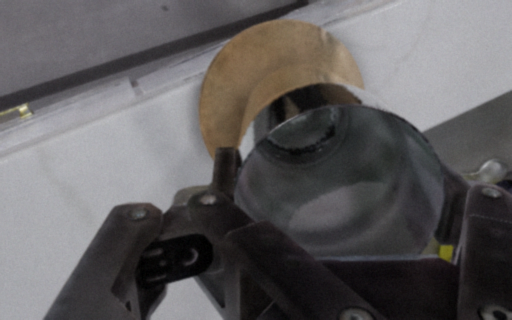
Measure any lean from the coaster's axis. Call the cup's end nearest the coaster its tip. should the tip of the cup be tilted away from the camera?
no
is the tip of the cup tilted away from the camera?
yes
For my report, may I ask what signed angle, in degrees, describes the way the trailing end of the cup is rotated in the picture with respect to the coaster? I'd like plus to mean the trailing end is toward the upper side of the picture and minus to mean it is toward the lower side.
-13.2°
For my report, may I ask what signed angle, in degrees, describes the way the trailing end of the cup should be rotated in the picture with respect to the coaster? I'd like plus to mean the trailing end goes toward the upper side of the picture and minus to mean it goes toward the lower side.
+13.2°
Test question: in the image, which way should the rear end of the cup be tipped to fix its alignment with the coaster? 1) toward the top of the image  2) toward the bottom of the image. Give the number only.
1
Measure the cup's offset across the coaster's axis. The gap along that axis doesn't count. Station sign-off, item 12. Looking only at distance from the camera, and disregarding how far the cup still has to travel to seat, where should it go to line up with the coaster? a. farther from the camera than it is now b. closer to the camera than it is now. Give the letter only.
b
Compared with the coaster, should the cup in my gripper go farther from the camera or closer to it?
It should go closer to the camera.
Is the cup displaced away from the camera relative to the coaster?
Yes
